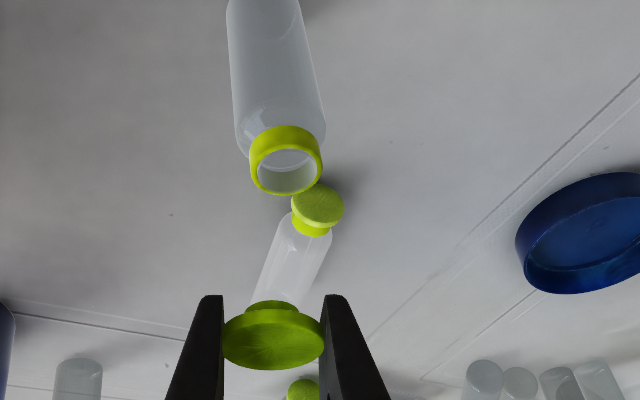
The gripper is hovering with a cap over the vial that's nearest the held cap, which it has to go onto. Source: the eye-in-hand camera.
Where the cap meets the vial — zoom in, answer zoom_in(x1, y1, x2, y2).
zoom_in(80, 80, 360, 360)
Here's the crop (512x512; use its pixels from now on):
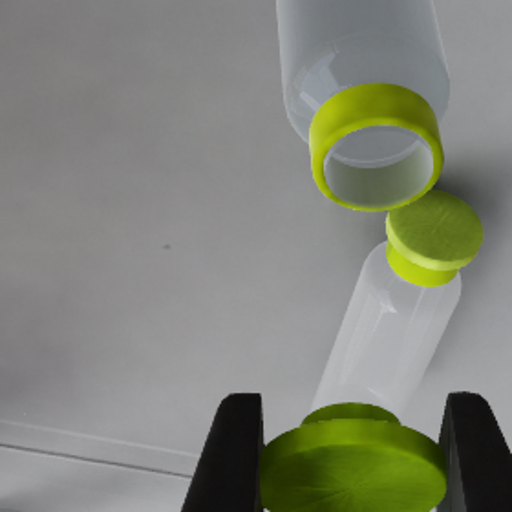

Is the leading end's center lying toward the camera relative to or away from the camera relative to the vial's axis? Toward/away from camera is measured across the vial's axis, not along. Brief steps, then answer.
Leading end at (351, 426), vial at (379, 168)
Gap along the axis ≈ 28.5 mm
Pushed straight on, it lands at (325, 206)
Its miss has a component of 30.6 px away from the camera
Scale that way ≈ 6.44 px/mm
Offset = 30.6 / 6.44 = 4.8 mm
=> away

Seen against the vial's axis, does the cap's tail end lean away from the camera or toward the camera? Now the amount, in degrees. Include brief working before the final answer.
If it were straight, the cap would be seen about 57° from end-on
It's seen about 61° from end-on
Its tail end leans 61 - 57 = 4° away from the camera, so its leading end points toward the camera
=> away, 4 degrees

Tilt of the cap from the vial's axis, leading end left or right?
right
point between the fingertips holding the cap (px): (352, 420)
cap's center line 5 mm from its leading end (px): (351, 476)
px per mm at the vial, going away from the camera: 6.6
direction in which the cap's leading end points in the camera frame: [-0.05, -0.78, 0.62]
